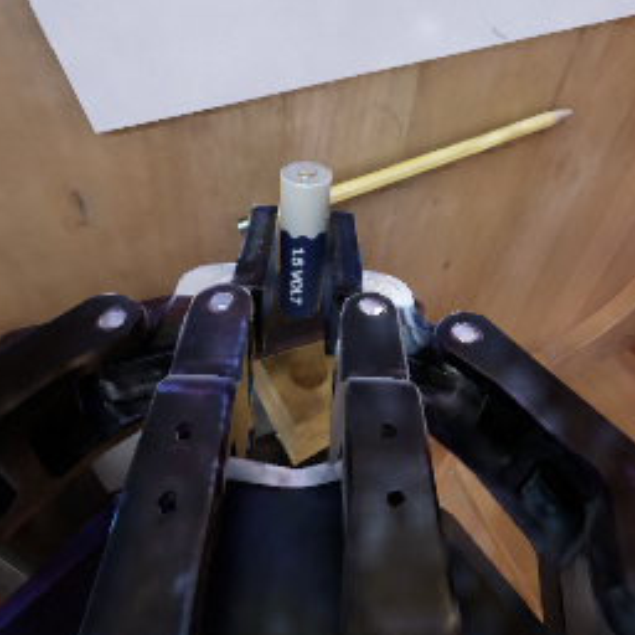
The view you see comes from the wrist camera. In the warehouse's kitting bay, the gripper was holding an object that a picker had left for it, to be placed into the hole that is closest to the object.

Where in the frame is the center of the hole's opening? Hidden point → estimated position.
(309, 372)
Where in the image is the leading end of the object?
(299, 303)
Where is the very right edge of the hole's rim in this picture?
(328, 372)
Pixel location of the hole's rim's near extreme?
(308, 389)
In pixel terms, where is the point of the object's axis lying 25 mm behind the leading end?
(302, 244)
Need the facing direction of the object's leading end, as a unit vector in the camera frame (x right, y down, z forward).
[-0.11, 0.81, 0.57]
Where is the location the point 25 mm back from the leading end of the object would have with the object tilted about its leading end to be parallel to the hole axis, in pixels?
(302, 246)
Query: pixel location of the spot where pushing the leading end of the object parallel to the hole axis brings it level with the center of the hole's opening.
(296, 370)
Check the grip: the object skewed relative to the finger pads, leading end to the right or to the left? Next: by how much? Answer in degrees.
0.9 degrees right
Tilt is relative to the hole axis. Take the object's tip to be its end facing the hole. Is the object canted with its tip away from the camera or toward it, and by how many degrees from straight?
Tip toward the camera, 2.3°
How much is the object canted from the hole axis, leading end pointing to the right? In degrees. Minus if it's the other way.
-0.2
